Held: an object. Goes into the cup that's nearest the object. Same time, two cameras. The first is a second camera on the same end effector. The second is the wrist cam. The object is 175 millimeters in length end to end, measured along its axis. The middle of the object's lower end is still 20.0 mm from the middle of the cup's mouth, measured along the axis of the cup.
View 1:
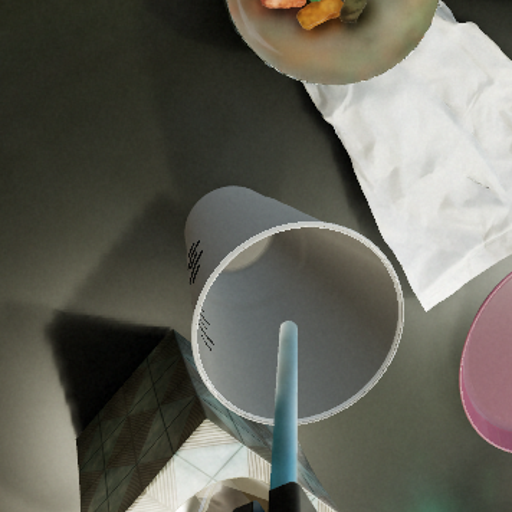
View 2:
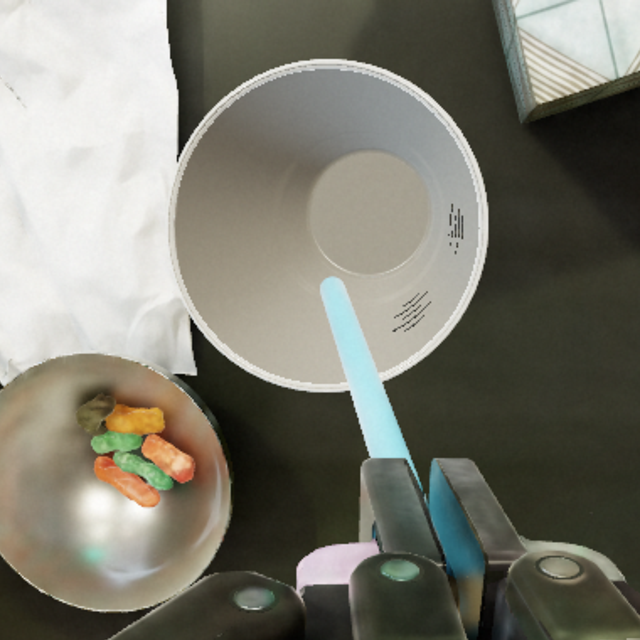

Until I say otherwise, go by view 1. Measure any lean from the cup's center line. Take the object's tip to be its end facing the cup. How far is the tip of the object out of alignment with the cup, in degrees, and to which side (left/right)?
16 degrees, right

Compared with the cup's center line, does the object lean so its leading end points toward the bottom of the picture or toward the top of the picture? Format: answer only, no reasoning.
Down

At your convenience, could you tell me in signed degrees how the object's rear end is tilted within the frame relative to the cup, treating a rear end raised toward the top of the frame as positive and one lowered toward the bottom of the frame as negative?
+4°

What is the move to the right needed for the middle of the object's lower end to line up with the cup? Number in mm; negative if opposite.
11.1

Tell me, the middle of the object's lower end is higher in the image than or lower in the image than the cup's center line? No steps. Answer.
Higher

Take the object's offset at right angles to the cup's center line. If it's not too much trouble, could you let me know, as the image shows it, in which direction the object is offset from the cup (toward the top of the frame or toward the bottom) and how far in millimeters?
Toward the top of the frame, 10.8 mm
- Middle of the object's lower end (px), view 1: (288,328)
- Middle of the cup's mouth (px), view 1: (302,329)
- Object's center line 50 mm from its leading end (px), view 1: (287,376)
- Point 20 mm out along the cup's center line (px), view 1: (315,348)
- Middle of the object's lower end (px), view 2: (332,288)
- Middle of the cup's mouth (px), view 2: (322,232)
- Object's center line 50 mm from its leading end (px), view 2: (351,345)
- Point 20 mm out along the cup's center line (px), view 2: (313,235)
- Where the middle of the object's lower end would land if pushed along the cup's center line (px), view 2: (339,281)
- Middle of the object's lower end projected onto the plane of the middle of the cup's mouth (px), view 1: (276,310)
